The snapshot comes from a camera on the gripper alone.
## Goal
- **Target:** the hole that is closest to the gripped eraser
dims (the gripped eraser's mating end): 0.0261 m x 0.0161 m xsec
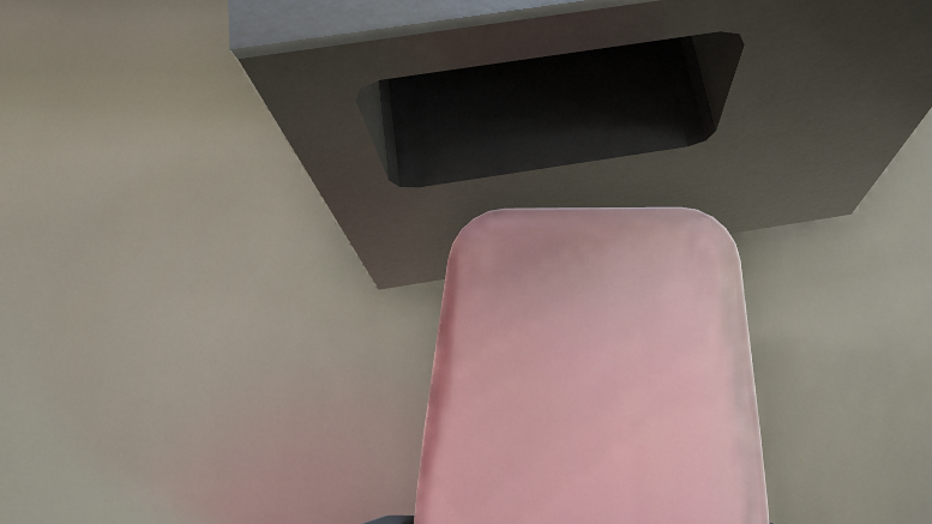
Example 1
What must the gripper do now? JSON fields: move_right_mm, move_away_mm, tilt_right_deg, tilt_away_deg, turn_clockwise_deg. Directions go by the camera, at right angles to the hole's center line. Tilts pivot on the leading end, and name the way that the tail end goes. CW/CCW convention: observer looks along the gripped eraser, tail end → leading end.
{"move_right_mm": -2.1, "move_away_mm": -6.3, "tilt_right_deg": 11, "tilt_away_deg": -10, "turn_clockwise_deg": 11}
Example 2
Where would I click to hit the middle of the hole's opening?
[554, 117]
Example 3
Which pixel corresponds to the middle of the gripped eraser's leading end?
[599, 220]
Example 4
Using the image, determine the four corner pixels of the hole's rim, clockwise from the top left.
[348, 84], [750, 27], [712, 142], [393, 191]
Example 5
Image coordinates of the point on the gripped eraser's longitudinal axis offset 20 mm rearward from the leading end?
[598, 470]
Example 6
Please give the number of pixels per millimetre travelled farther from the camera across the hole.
5.8
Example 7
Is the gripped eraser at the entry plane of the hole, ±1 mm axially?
no
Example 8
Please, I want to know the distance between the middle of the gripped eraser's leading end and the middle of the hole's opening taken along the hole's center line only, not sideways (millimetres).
7 mm
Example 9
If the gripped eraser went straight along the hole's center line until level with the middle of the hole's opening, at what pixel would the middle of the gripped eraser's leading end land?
[584, 146]
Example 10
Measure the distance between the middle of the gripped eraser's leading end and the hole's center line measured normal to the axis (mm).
7 mm
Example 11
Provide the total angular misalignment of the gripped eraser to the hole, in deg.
15°
